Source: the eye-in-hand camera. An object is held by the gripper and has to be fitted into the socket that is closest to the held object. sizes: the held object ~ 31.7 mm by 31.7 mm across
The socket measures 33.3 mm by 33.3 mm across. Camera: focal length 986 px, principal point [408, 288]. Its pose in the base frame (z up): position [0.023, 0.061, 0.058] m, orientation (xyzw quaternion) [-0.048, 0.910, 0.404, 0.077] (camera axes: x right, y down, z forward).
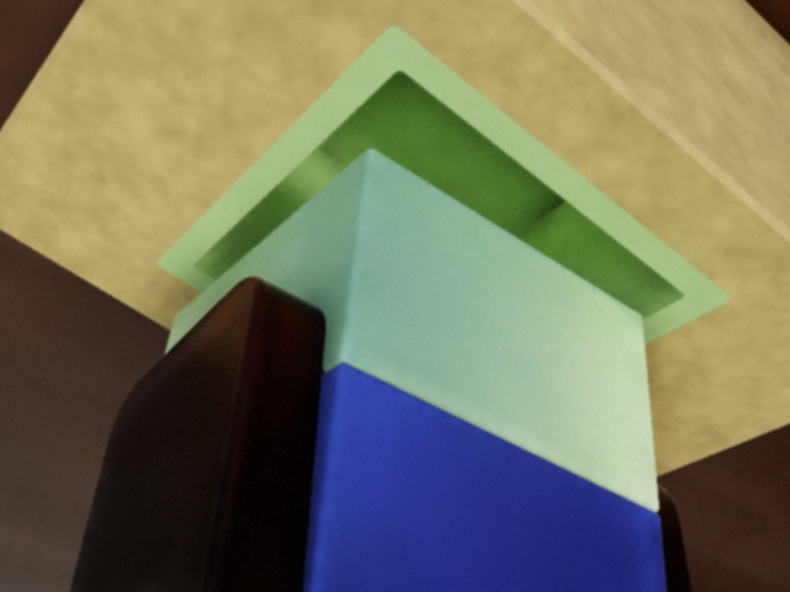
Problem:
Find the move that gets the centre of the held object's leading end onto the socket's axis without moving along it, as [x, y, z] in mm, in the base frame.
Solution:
[-1.9, -2.8, 0.0]

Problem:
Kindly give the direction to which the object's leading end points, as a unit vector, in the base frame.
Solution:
[0.11, -0.09, -0.99]

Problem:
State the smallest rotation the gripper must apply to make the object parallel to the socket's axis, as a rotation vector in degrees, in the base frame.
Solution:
[5, 6, 0]

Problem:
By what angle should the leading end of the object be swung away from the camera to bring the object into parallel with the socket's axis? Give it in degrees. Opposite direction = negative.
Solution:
4.2

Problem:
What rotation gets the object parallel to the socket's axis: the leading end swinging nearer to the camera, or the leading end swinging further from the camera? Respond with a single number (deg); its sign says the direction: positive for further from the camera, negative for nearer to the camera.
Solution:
4.2

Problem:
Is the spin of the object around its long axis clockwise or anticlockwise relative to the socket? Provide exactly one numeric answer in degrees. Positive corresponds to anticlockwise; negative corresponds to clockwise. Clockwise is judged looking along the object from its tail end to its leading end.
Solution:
-0.8

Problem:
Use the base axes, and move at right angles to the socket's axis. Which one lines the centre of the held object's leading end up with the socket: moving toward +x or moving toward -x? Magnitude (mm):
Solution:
-x, 2 mm

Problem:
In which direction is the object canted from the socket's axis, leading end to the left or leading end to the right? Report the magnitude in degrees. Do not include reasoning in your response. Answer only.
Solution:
left, 6.9°

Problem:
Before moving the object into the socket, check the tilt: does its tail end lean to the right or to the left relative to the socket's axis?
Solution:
right

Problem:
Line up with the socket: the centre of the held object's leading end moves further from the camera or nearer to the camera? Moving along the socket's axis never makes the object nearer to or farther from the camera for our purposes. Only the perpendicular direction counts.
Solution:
nearer

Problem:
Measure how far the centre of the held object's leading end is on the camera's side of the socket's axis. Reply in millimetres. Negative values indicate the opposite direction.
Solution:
-3

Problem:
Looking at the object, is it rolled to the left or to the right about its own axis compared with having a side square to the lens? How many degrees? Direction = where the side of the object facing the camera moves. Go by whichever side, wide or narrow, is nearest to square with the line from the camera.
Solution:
right, 35.8°

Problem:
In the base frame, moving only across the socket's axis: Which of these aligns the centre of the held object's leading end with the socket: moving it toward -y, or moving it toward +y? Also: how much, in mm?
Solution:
-y, 3 mm

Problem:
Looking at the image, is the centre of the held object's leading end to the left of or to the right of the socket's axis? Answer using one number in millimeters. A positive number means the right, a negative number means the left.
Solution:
-2

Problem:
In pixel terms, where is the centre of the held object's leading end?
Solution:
[401, 314]

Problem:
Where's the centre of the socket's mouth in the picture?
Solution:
[426, 280]

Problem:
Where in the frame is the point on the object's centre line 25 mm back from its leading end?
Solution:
[378, 570]

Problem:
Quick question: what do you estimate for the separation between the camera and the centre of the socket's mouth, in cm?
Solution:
9.3 cm

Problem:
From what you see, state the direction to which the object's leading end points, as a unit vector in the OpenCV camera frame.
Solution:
[0.07, -0.80, 0.60]

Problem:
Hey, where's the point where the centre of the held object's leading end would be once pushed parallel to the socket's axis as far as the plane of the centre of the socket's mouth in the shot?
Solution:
[406, 297]
